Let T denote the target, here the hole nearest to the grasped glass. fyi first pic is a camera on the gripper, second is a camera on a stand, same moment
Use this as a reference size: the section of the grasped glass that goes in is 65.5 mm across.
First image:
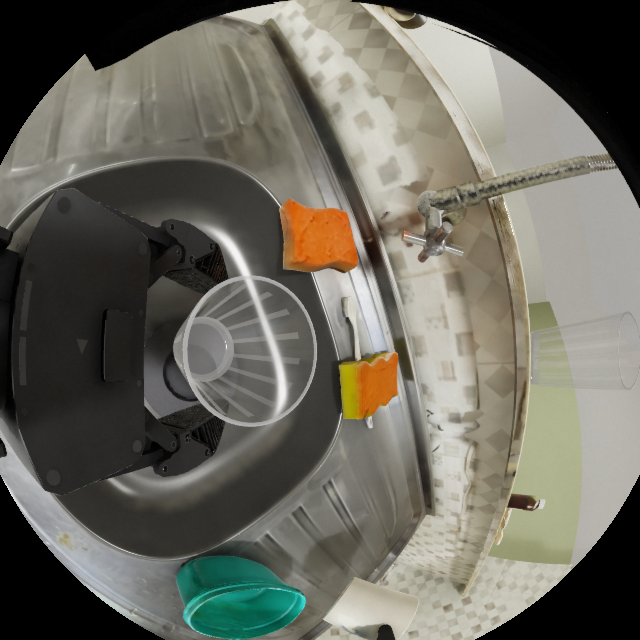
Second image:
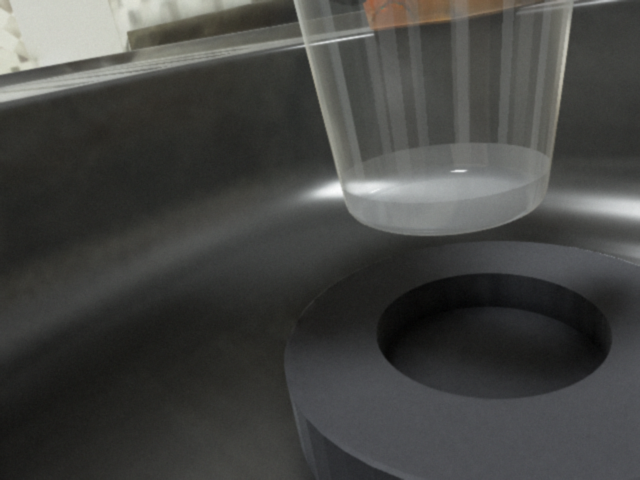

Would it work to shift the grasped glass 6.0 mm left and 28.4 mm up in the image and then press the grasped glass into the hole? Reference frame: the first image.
No. That move goes the wrong way. Shift the grasped glass 6.0 mm left and 28.4 mm down in the image. Then guide it straight in.
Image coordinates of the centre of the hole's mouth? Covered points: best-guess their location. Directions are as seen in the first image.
(190, 373)
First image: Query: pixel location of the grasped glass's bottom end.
(201, 349)
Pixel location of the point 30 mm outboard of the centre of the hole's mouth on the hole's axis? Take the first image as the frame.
(196, 376)
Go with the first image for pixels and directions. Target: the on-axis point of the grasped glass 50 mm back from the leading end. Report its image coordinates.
(216, 349)
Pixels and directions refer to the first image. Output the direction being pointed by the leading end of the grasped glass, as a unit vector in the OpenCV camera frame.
[-0.68, 0.09, 0.73]
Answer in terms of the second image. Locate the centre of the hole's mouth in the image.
(486, 324)
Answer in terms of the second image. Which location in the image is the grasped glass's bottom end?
(442, 202)
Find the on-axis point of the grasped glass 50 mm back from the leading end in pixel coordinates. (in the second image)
(432, 42)
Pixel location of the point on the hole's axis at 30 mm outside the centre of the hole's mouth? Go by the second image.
(481, 232)
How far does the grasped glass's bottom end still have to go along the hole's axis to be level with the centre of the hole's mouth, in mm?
29.9 mm
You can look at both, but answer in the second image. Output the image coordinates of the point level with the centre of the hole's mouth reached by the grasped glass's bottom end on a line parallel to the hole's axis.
(449, 282)
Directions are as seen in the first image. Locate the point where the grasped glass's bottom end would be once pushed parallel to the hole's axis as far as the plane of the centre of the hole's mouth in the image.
(195, 348)
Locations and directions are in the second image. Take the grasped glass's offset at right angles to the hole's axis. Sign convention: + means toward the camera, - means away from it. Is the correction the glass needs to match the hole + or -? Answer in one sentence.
The correction is +.
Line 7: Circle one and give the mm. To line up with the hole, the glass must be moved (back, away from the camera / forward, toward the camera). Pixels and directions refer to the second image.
Forward, toward the camera, 26.9 mm
